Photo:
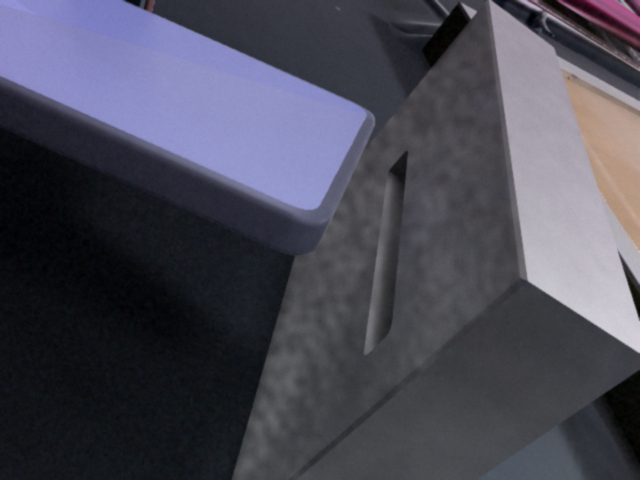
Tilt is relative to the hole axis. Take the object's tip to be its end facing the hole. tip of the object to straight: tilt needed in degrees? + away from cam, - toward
+13°
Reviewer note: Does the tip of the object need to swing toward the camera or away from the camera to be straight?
The tip needs to swing 13° away from the camera.
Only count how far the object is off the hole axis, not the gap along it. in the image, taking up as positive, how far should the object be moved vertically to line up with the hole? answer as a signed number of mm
-7.0 mm
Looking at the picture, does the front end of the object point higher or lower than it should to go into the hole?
higher
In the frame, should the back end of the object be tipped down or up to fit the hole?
up
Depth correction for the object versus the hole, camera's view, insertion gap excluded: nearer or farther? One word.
farther
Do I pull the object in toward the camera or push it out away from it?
Push it out away from the camera, 9.1 mm.
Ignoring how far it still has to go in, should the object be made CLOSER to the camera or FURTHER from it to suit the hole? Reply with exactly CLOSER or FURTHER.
FURTHER
